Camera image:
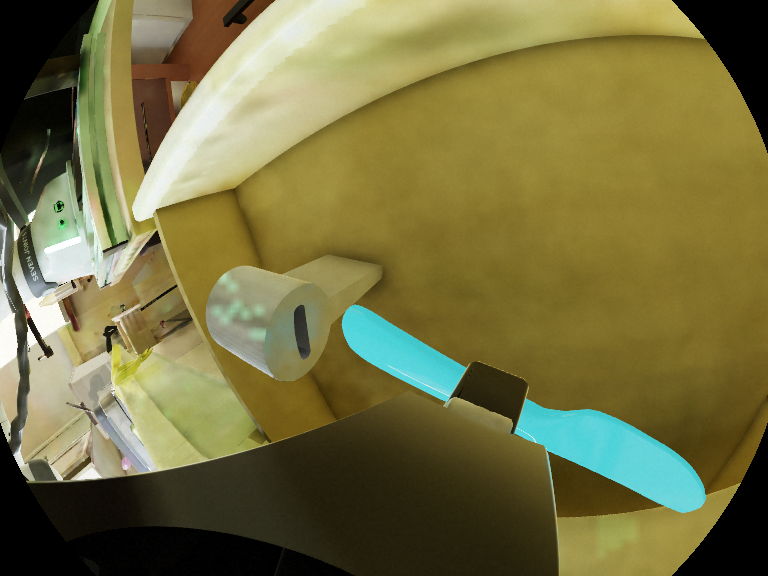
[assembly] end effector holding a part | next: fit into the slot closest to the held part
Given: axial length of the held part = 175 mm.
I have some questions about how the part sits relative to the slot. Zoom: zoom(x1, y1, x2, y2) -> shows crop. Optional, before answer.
zoom(230, 180, 530, 480)
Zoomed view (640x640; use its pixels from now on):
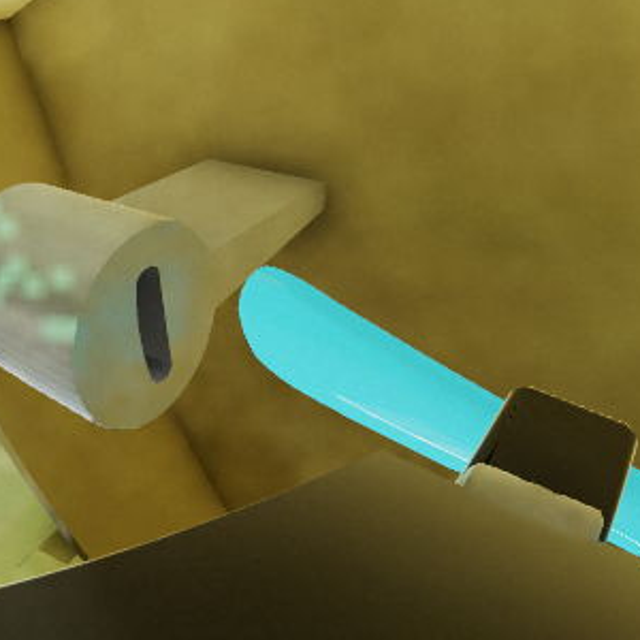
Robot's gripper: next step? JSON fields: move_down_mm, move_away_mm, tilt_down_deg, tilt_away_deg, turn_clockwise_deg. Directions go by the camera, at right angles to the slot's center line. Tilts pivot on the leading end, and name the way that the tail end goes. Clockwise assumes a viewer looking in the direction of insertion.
{"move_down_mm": 11.6, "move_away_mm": -13.2, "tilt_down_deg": -11, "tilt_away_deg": 12, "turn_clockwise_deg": 0}
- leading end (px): [245, 305]
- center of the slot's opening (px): [153, 329]
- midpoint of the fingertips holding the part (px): [554, 462]
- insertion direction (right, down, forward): [-0.90, -0.22, 0.39]
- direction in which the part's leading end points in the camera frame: [-0.74, -0.32, 0.59]
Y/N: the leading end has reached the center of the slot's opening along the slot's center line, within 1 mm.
no
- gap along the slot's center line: 11.9 mm
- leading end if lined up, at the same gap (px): [198, 347]
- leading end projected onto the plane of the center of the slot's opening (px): [202, 291]
